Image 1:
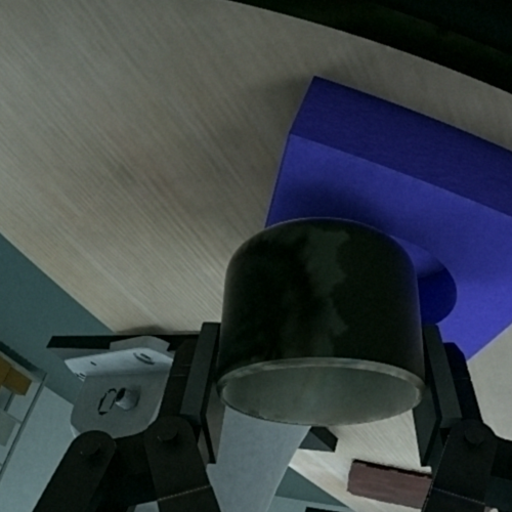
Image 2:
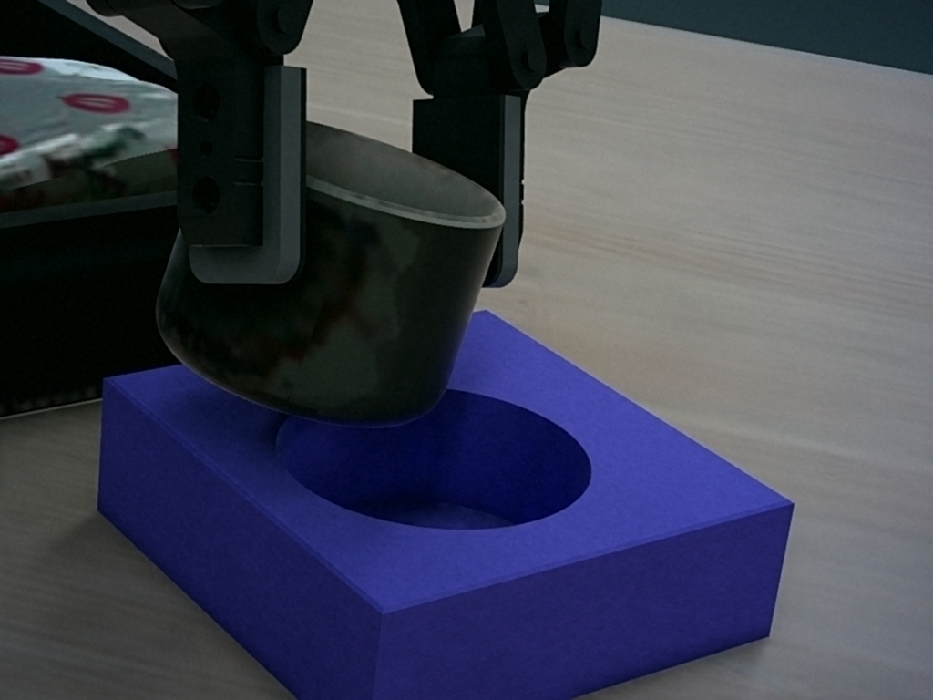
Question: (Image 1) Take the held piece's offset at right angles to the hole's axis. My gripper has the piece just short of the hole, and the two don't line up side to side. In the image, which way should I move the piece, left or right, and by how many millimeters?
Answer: Right, 18.3 mm
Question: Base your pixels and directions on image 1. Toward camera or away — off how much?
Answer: 22.7 mm toward the camera.
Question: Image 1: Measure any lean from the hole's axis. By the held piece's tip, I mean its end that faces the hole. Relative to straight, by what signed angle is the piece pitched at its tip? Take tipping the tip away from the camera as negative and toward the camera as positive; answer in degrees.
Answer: +3°
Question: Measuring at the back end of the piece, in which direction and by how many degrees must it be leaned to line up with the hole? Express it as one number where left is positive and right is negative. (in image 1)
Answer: +14°
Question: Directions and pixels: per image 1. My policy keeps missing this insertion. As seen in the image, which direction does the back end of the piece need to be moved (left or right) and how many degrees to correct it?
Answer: Left, 14 degrees
